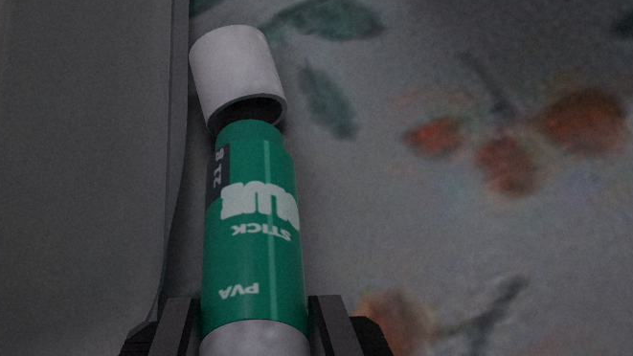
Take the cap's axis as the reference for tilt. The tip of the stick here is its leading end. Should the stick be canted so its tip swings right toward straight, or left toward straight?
Left

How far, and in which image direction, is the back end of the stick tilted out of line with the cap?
10° to the left

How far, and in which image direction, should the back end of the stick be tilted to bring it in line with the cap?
10° to the right

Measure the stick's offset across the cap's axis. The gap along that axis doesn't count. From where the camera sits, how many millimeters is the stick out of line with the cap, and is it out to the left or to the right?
2 mm, to the left

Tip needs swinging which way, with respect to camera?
Toward the camera.
